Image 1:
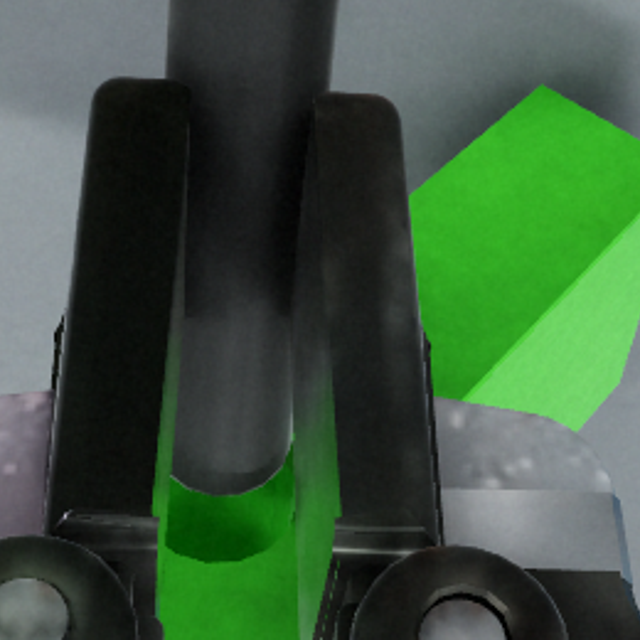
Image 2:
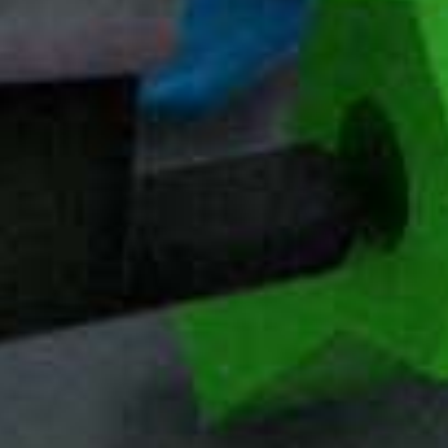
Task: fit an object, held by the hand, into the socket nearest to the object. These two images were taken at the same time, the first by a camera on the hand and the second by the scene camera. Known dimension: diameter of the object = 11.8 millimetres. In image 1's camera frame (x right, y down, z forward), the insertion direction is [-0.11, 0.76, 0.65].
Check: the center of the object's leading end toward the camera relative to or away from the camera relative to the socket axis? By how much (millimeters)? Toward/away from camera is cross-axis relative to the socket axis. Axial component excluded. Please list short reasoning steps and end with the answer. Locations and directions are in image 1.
Image 1: leading end at (221, 449), socket at (217, 493)
Image 2: leading end at (334, 202), socket at (371, 175)
Let g be the gap along the axis, d the offset away from image 1's camera, and s the offset to the right in image 1
s ≈ 0.0 mm
In image 1 it looks 3.8 mm out along the axis: 0.58 g + 0.81 d = 3.8
In image 2 it looks 3.6 mm out along the axis: 0.91 g + 0.26 d + 0.33 s = 3.6
Solving: g = 3.3 mm, d = 2.3 mm
Answer: 2.3 mm away
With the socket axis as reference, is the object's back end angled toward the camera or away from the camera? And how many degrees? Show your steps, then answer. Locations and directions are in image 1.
If it were straight, the object would be seen about 37° from end-on
It's seen about 38° from end-on
Its back end leans 38 - 37 = 1° away from the camera, so its leading end points toward the camera
Answer: 1° away
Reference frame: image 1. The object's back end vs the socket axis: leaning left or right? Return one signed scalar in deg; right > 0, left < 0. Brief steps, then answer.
Leading end at (221, 449)
30 mm back along its center line: (238, 204)
If it were straight, that would be at (244, 208)
The difference has a component of 6.1 px left
At about 13.11 px/mm, that's 6.1 / 13.11 = 0.5 mm
Its back end leans asin(0.5 / 30) = 1° that way, so its leading end points right
Answer: -1
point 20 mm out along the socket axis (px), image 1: (231, 344)
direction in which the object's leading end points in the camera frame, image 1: [-0.09, 0.76, 0.64]
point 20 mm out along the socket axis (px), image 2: (155, 213)
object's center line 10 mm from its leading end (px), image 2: (229, 223)
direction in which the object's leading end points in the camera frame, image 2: [0.89, -0.22, 0.40]
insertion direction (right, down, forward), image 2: [0.90, -0.21, 0.40]
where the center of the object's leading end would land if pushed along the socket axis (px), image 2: (368, 196)
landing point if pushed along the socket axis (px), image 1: (219, 472)
